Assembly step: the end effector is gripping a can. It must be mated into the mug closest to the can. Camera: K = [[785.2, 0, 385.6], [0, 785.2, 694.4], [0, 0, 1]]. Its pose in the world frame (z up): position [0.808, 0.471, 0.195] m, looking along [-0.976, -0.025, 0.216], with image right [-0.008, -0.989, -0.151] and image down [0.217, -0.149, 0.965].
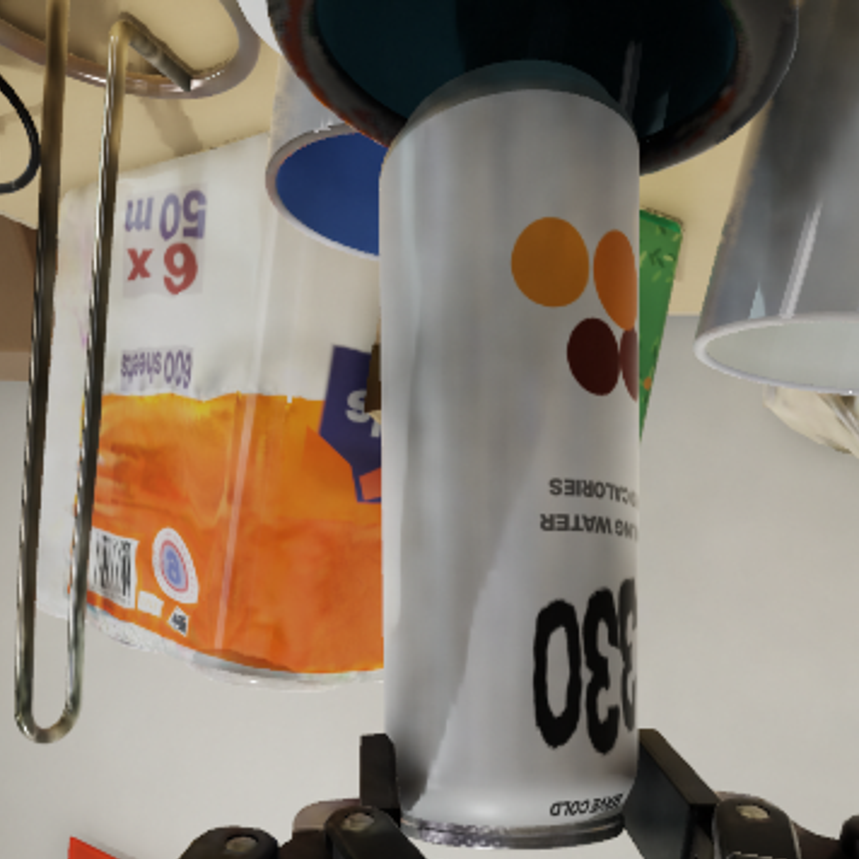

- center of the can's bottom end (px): [505, 141]
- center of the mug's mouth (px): [514, 73]
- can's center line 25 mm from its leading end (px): [507, 259]
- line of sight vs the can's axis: 56°
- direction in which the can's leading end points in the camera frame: [-0.02, -1.00, -0.02]
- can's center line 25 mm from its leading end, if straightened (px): [484, 268]
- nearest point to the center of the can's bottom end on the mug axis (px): [504, 132]
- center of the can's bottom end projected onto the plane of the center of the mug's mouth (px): [515, 83]
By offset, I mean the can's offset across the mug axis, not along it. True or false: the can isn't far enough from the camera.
False
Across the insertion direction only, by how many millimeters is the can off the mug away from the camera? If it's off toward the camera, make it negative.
+3.7 mm
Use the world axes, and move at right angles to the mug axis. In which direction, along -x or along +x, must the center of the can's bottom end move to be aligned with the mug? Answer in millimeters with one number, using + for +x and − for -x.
3.6
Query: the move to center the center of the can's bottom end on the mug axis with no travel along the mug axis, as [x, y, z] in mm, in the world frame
[3.6, 0.8, 0.0]
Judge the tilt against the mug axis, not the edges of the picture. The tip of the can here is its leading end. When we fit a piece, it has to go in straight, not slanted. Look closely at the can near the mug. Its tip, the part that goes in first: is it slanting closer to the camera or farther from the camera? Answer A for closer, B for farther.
B
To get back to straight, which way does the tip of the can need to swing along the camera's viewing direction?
Toward the camera
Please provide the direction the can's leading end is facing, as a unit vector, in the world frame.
[-0.20, 0.17, -0.96]
